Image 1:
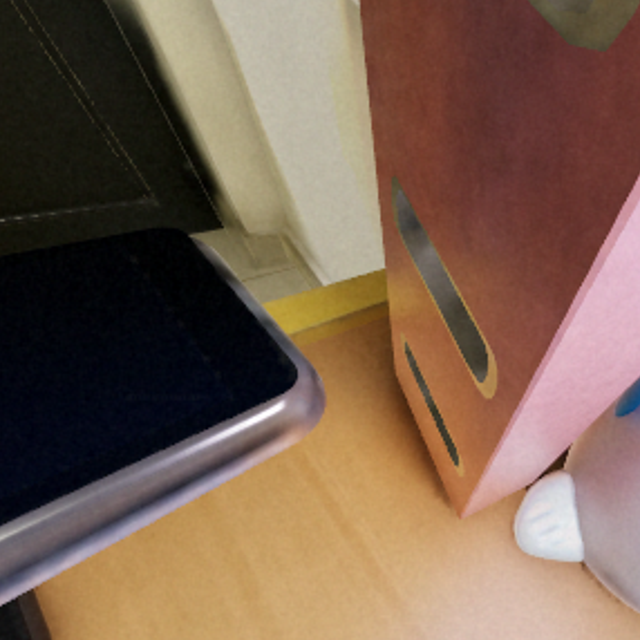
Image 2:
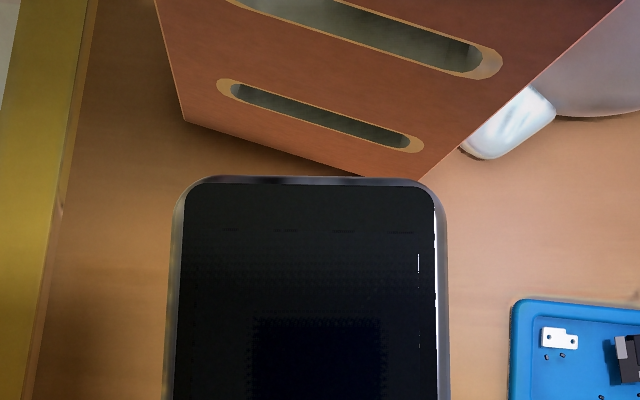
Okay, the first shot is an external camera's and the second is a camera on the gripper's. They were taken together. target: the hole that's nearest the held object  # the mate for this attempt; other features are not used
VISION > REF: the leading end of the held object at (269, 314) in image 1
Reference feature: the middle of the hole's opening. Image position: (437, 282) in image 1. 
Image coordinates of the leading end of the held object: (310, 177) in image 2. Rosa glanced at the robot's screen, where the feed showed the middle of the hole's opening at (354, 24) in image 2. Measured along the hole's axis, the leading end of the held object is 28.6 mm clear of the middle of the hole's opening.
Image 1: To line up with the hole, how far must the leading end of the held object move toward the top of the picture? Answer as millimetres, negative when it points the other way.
1
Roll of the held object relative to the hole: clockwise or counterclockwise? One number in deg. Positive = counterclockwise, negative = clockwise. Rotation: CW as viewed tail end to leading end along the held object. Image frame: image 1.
7
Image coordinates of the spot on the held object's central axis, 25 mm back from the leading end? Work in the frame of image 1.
(48, 390)
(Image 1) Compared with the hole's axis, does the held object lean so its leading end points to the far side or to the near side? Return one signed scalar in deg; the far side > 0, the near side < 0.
11
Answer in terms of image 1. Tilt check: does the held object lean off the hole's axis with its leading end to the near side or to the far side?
Far side
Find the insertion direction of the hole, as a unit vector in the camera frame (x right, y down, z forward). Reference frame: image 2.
[0.28, -0.94, 0.21]
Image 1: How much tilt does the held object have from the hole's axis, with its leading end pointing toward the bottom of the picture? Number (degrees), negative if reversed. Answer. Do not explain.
-10
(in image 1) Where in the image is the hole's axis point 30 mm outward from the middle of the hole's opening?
(258, 313)
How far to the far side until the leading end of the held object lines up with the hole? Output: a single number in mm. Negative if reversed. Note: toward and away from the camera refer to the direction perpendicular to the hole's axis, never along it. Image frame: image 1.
0
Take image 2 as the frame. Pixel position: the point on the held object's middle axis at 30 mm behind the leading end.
(306, 360)
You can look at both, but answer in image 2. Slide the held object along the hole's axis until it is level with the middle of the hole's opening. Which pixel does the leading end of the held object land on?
(355, 26)
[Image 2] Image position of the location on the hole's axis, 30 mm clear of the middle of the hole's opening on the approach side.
(306, 184)
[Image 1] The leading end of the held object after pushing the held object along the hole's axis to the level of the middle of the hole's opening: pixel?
(438, 285)
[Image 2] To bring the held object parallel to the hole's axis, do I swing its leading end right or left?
Right
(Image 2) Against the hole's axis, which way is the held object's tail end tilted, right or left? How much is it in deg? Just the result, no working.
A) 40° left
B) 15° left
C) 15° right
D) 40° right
C
